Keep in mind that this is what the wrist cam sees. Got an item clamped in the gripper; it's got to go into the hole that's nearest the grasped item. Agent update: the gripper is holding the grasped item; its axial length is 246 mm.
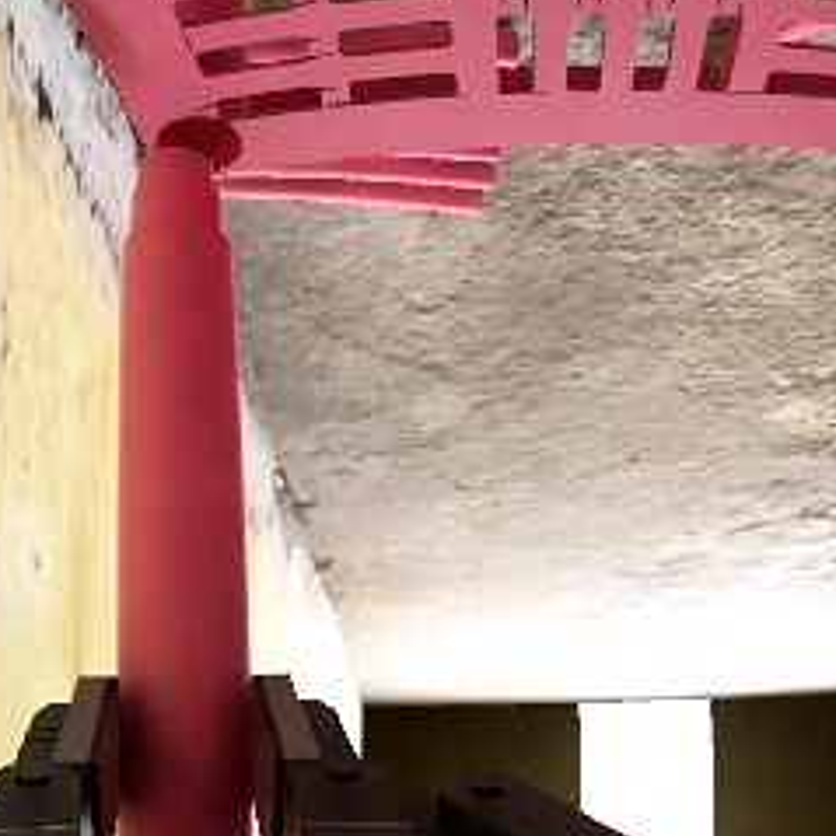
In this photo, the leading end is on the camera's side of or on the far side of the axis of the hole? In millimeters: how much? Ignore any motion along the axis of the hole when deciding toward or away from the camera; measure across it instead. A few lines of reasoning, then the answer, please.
Leading end at (174, 171), hole at (198, 144)
Gap along the axis ≈ 10.7 mm
Pushed straight in, it lands at (176, 139)
Its miss has a component of 4.4 px towards the camera
Scale that way ≈ 2.66 px/mm
Offset = 4.4 / 2.66 = 1.7 mm
So: camera's side, 1.7 mm
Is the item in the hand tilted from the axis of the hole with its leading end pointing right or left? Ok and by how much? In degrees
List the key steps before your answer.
Leading end at (174, 171)
50 mm back along its center line: (178, 349)
If it were straight, that would be at (164, 353)
The difference has a component of 13.6 px right
At about 4.8 px/mm, that's 13.6 / 4.8 = 2.8 mm
Its rear end leans asin(2.8 / 50) = 3° that way, so its leading end points left
So: left, 3 degrees
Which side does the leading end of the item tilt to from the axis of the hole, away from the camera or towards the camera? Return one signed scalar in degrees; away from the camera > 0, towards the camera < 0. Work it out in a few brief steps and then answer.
Leading end at (174, 171)
50 mm back along its center line: (178, 349)
If it were straight, that would be at (164, 353)
The difference has a component of 4.0 px towards the camera
At about 2.26 px/mm, that's 4.0 / 2.26 = 1.8 mm
Its rear end leans asin(1.8 / 50) = 2° that way, so its leading end points away from the camera
So: 2
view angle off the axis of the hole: 48 degrees
